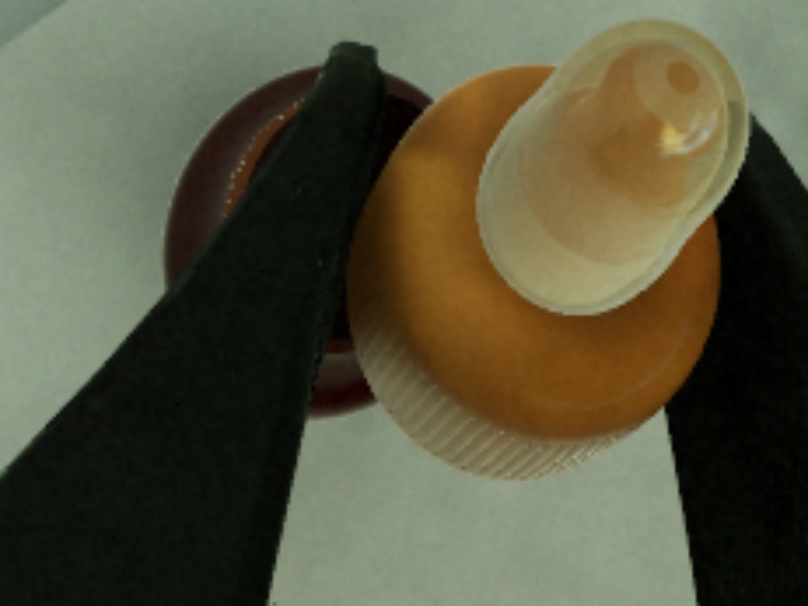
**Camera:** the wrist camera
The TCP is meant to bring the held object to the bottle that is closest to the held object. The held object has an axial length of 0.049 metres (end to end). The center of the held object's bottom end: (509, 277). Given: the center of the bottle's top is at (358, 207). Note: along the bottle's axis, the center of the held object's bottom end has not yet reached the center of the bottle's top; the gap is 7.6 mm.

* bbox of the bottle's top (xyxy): [240, 90, 469, 339]
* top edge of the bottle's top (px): (367, 89)
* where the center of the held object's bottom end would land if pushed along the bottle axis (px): (493, 278)
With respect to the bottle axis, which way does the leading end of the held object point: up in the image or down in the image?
down
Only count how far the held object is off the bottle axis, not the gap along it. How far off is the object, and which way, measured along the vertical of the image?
7 mm toward the bottom
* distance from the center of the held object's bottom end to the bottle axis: 0.017 m
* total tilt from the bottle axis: 14°
